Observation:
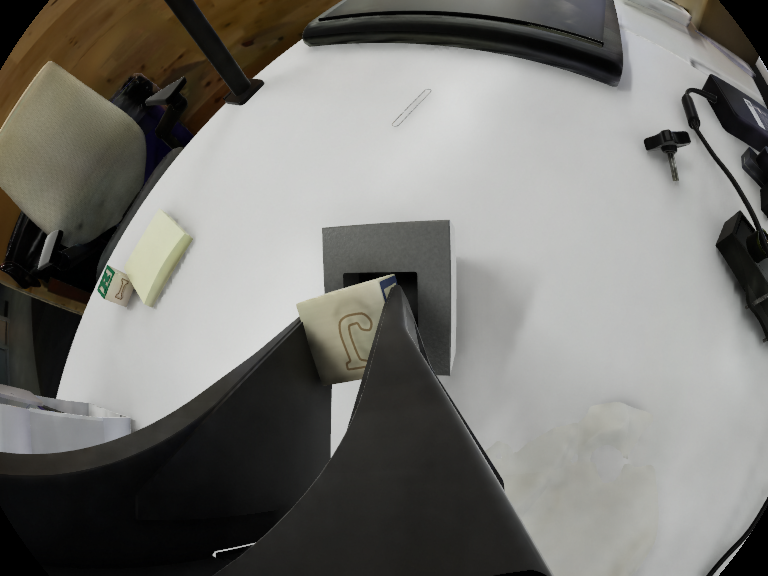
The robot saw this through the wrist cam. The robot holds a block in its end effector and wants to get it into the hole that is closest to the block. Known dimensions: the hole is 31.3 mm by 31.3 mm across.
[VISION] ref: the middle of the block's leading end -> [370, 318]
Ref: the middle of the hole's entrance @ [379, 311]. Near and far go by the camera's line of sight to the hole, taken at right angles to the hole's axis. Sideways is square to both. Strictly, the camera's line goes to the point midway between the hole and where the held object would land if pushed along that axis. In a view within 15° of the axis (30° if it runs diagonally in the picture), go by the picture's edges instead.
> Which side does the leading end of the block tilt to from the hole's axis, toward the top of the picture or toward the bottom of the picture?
Up

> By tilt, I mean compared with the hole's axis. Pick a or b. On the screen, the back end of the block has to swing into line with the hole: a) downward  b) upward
b

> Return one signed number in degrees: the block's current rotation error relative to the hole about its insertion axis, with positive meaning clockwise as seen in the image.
-14.7

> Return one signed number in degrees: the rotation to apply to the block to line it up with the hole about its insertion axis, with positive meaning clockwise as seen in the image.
14.7

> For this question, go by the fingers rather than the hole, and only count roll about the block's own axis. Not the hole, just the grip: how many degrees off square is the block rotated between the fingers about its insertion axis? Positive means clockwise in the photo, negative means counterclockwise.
-2.1°

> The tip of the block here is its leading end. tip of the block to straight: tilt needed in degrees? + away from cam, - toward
-4.4°

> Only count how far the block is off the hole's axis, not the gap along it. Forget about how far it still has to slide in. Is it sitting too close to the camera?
No

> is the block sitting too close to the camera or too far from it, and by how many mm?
too far from the camera, 3.9 mm
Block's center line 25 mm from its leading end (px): [351, 334]
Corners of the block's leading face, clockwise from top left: [327, 292], [394, 273], [415, 343], [348, 358]
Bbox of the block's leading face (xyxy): [327, 273, 415, 358]
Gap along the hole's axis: 2.9 mm
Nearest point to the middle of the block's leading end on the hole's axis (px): [377, 312]
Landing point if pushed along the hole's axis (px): [372, 316]
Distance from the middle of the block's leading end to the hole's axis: 3.9 mm
